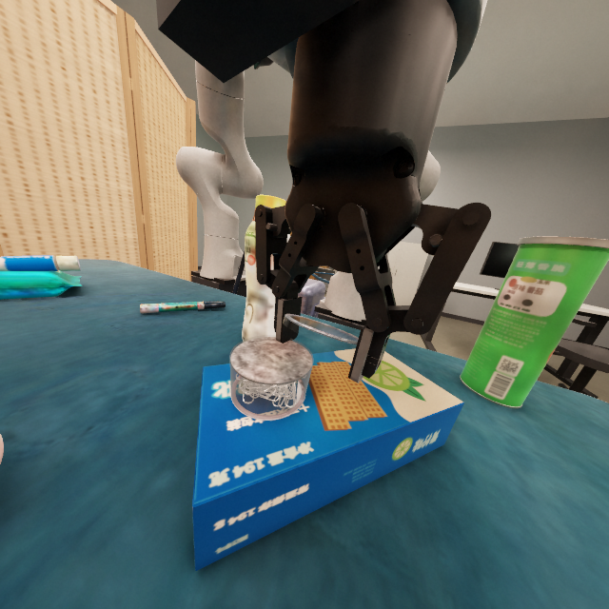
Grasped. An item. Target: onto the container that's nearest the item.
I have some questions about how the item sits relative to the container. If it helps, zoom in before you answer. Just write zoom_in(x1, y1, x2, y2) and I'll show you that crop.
zoom_in(100, 170, 410, 480)
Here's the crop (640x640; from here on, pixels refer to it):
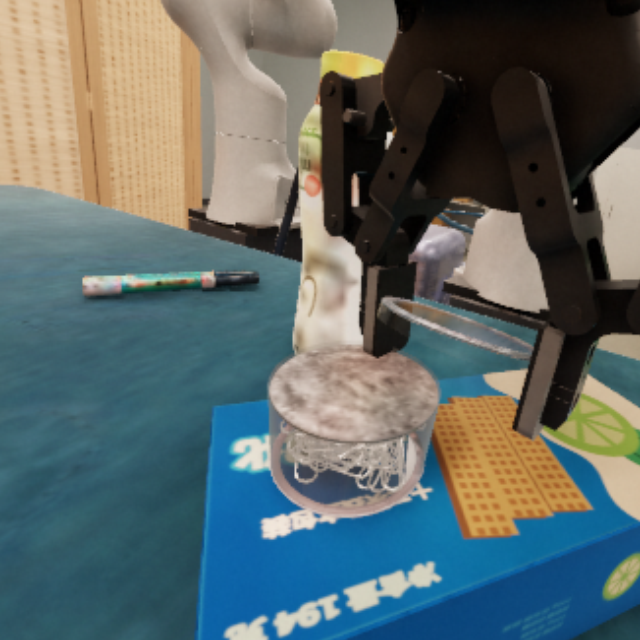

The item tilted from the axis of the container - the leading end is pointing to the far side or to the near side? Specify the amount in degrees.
Near side, 15°

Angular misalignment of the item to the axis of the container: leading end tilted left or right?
Left

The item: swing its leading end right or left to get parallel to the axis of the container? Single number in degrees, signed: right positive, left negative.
10

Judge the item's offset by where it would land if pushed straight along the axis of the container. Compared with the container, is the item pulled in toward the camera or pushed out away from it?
Pushed out

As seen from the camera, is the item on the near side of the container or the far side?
far
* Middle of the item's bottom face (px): (456, 340)
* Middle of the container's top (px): (357, 383)
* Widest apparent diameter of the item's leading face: 172 px
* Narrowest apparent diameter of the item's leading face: 26 px
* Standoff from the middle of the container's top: 17 mm
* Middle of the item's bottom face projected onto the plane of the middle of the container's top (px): (449, 381)
